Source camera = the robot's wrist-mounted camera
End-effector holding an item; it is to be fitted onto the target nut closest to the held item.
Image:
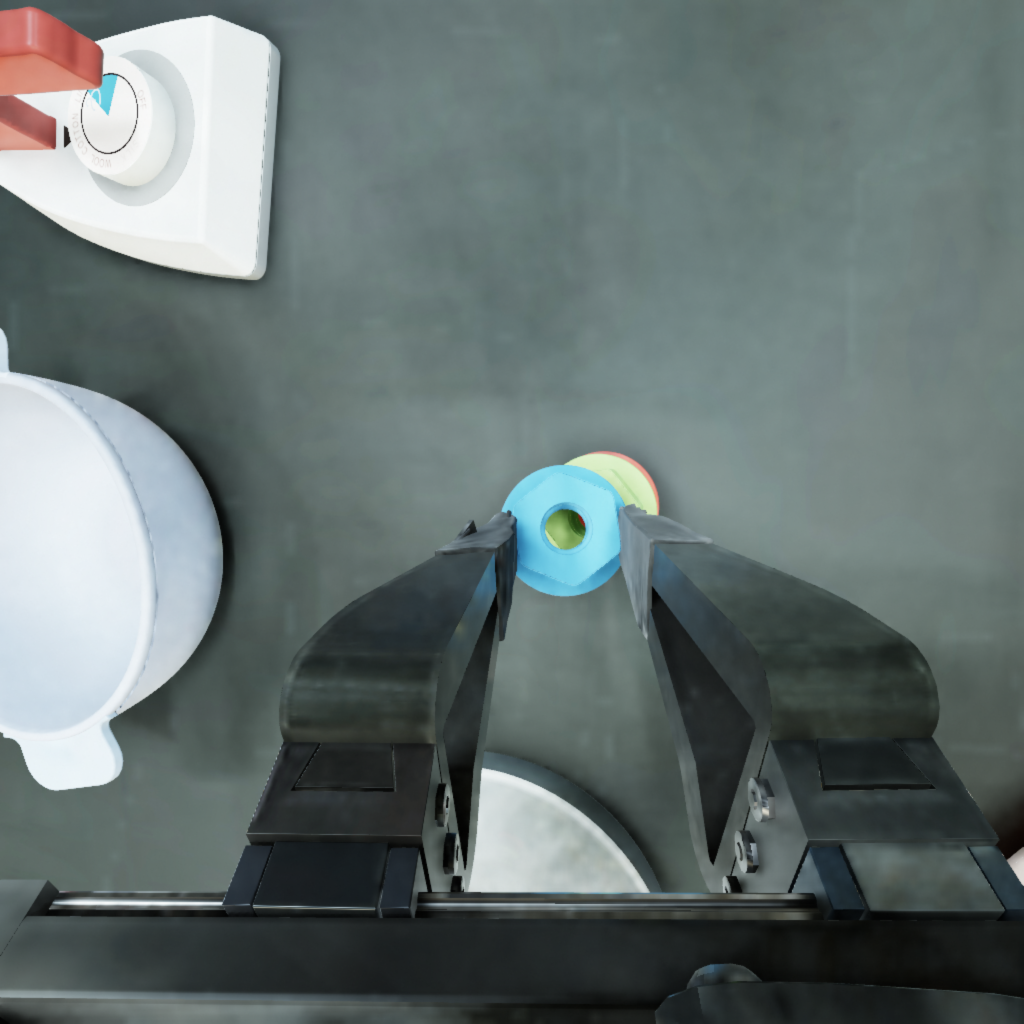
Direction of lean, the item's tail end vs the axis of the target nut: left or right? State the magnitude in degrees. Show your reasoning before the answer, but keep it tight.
Leading end at (564, 530)
10 mm back along its center line: (566, 528)
If it were straight, that would be at (555, 535)
The difference has a component of 10.1 px right
At about 3.98 px/mm, that's 10.1 / 3.98 = 2.5 mm
Its tail end leans asin(2.5 / 10) = 14° that way, so its leading end points left
Answer: Right, 14°
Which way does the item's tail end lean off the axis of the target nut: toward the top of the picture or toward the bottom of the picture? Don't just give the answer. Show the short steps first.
Leading end at (564, 530)
10 mm back along its center line: (566, 528)
If it were straight, that would be at (555, 535)
The difference has a component of 6.8 px toward the top of the picture
At about 4.03 px/mm, that's 6.8 / 4.03 = 1.7 mm
Its tail end leans asin(1.7 / 10) = 10° that way, so its leading end points toward the bottom of the picture
Answer: Up
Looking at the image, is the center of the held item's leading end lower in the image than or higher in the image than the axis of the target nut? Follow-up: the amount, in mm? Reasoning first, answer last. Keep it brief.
Leading end at (564, 530), target nut at (590, 517)
Gap along the axis ≈ 9.4 mm
Pushed straight on, it lands at (571, 525)
Its miss has a component of 9.5 px toward the bottom of the picture
Scale that way ≈ 3.6 px/mm
Offset = 9.5 / 3.6 = 2.6 mm
Answer: Lower, 2.6 mm
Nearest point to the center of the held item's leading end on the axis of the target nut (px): (584, 520)
